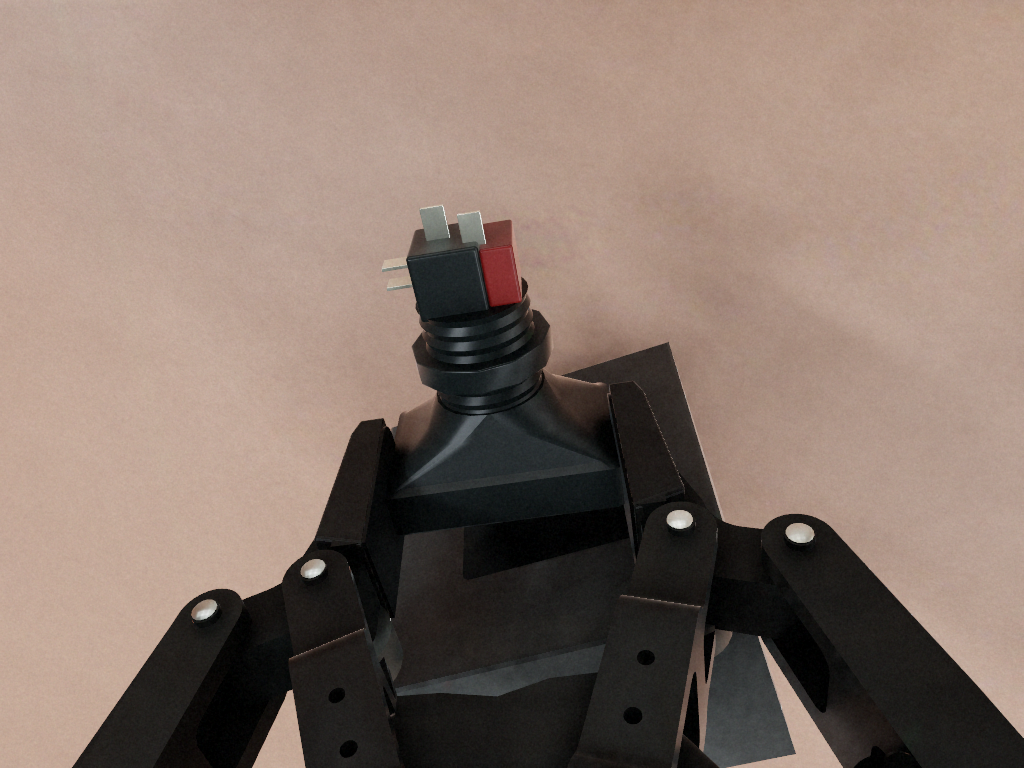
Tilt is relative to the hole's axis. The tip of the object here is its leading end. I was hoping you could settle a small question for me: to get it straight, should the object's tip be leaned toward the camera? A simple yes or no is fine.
No
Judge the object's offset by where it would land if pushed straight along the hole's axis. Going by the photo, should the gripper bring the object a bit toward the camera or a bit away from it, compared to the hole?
A bit away from the camera, 4 mm.
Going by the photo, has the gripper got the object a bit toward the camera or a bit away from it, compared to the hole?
A bit toward the camera, 4 mm.
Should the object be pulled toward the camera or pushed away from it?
pushed
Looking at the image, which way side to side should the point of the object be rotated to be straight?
Right
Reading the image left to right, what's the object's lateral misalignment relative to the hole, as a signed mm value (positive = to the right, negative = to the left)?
-8 mm
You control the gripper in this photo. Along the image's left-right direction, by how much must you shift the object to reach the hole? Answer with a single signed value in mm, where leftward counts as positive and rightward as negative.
-8 mm
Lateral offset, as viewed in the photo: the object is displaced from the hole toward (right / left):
Left
